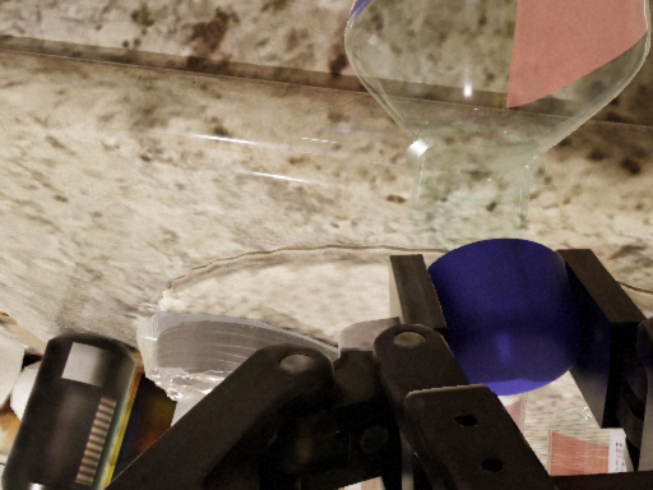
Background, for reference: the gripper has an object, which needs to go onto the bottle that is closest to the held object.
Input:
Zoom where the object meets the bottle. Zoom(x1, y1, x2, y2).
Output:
zoom(290, 130, 630, 470)
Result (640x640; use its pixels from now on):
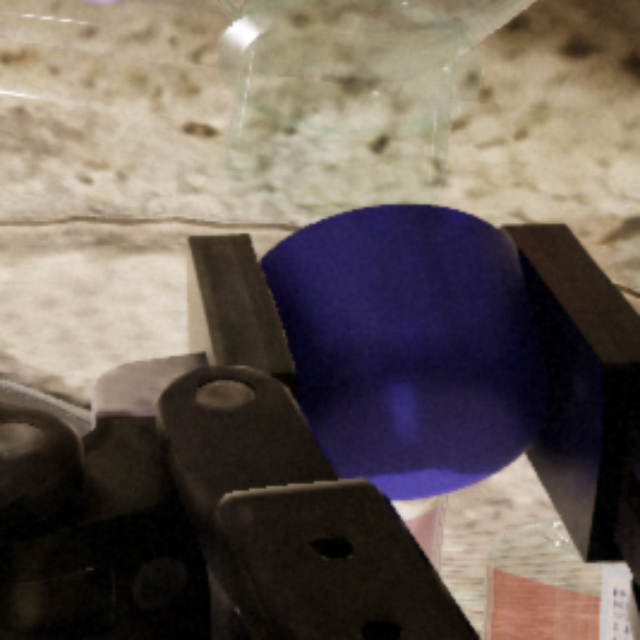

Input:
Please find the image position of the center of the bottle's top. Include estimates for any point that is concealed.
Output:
(333, 174)

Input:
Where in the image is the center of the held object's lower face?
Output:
(379, 290)

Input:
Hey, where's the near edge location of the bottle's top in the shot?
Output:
(337, 121)

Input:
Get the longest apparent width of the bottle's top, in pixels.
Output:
224 px

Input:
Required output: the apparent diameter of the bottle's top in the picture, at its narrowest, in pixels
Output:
100 px

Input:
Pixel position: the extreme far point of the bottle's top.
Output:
(329, 221)

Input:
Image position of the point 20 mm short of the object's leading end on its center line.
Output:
(409, 444)

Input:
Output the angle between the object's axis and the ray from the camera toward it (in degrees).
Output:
54 degrees

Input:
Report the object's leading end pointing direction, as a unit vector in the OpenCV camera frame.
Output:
[-0.02, -0.76, 0.64]

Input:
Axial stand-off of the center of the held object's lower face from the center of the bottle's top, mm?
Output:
13 mm

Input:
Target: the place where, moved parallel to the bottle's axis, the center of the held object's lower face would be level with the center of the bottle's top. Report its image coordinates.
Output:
(390, 190)

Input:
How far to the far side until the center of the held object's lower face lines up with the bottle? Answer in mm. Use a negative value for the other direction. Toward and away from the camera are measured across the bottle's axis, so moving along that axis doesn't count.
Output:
-2

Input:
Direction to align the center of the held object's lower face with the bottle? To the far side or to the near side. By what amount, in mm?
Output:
Near side, 2 mm

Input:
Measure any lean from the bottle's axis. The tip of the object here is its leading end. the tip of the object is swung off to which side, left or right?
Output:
left

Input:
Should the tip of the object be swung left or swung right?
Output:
It should be swung right.

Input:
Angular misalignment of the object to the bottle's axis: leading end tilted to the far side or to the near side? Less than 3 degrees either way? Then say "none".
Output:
Far side

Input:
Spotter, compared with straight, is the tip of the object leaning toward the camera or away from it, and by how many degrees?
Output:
Away from the camera, 15°
